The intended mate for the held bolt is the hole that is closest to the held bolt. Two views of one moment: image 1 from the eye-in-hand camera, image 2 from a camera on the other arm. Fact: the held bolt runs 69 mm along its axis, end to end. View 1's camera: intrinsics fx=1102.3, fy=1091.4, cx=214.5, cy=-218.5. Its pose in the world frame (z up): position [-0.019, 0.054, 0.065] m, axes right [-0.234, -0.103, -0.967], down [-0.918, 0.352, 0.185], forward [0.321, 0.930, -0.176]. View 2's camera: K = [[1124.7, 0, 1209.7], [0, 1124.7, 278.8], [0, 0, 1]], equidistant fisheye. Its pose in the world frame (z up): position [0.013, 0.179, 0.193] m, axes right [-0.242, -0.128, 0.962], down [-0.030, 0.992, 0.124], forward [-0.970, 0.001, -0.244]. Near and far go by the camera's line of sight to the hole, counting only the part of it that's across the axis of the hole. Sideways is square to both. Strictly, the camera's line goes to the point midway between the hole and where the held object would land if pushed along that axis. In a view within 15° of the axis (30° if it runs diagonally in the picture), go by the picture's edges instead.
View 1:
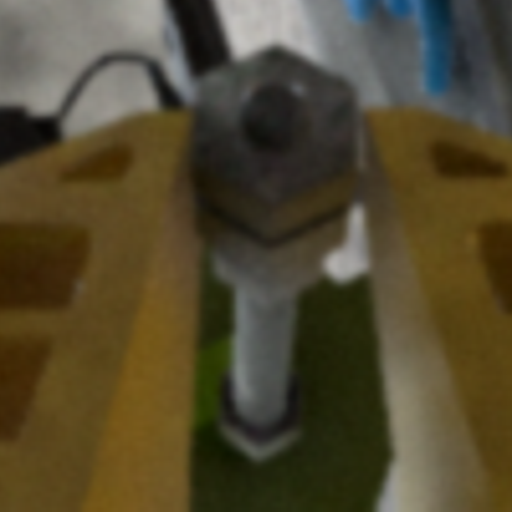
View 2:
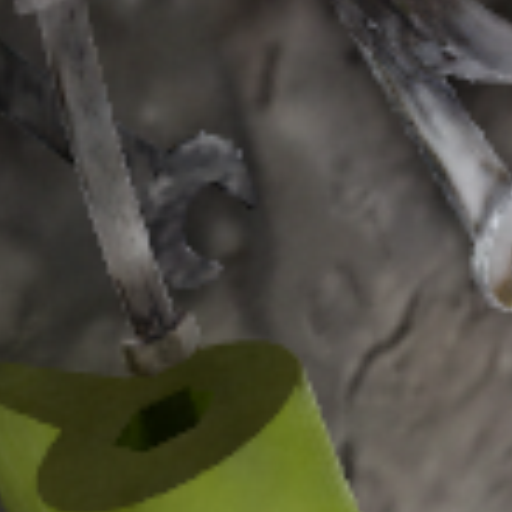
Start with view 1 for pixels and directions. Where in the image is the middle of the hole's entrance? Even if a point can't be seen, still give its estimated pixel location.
[235, 396]

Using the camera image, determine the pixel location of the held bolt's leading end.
[260, 410]

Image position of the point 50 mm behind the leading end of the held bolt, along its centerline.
[269, 218]

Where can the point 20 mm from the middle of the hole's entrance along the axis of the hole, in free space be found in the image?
[235, 338]

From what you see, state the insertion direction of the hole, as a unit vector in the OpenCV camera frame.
[0.01, 0.72, 0.69]

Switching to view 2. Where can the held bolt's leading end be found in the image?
[165, 355]

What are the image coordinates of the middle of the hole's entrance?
[164, 418]

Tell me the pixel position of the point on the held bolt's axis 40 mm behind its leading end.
[67, 38]

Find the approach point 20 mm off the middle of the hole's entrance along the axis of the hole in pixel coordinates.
[108, 267]

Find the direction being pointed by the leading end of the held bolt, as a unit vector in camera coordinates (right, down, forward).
[0.01, 0.89, 0.45]

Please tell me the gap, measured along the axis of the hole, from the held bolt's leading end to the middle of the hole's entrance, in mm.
6.1 mm

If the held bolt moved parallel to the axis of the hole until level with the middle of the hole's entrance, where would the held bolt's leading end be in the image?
[182, 400]

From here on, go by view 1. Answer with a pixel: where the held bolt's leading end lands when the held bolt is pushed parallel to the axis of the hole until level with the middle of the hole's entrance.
[259, 425]

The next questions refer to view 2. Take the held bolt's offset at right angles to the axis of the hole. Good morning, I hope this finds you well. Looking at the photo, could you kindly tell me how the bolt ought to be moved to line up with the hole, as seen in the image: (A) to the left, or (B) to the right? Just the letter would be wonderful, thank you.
A

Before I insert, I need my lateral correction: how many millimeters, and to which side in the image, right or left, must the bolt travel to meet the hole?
3.3 mm, left

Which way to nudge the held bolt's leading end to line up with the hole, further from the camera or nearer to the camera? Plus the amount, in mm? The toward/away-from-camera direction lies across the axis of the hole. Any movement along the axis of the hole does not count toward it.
nearer, 3.0 mm

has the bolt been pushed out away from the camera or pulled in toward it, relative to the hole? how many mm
pushed out away from the camera, 3.0 mm

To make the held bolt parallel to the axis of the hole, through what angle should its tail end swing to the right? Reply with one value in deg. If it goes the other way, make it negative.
+1

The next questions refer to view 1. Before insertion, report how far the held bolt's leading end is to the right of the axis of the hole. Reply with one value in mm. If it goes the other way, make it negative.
+3.1

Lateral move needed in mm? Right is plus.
-3.1 mm
